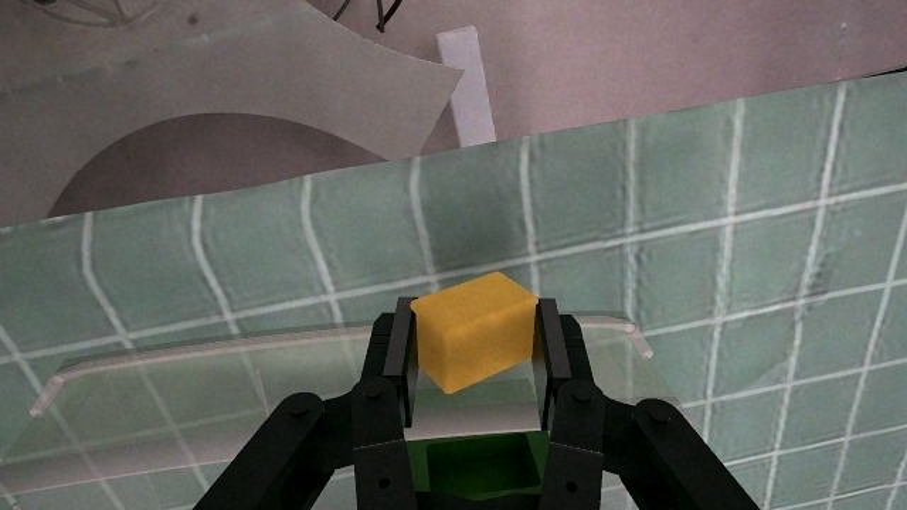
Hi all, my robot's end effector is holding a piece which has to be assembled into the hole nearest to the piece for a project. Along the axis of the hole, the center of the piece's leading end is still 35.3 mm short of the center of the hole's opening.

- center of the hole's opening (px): (481, 464)
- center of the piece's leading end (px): (474, 358)
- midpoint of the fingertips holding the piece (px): (476, 329)
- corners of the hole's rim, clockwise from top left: (425, 444), (525, 432), (542, 485), (431, 499)
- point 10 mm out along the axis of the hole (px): (481, 443)
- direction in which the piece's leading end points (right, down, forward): [0.01, 0.89, 0.46]
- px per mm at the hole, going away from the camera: 2.3
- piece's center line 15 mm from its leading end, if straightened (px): (473, 322)
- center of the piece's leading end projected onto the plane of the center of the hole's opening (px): (475, 435)
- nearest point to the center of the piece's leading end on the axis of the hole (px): (480, 385)
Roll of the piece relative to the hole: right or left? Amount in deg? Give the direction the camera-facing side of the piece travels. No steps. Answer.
26.1° right
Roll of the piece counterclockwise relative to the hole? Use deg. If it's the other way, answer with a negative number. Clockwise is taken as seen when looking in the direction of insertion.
+26.1
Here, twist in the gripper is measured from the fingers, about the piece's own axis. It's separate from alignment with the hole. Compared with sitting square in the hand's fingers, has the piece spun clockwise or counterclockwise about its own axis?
counterclockwise
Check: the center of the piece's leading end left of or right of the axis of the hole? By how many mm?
2 mm left
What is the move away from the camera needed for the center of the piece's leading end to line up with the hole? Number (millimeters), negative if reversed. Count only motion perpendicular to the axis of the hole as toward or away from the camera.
-13
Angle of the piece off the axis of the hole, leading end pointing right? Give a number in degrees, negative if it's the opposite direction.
-1.3
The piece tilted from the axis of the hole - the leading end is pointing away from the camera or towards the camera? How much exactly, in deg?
0.6° towards
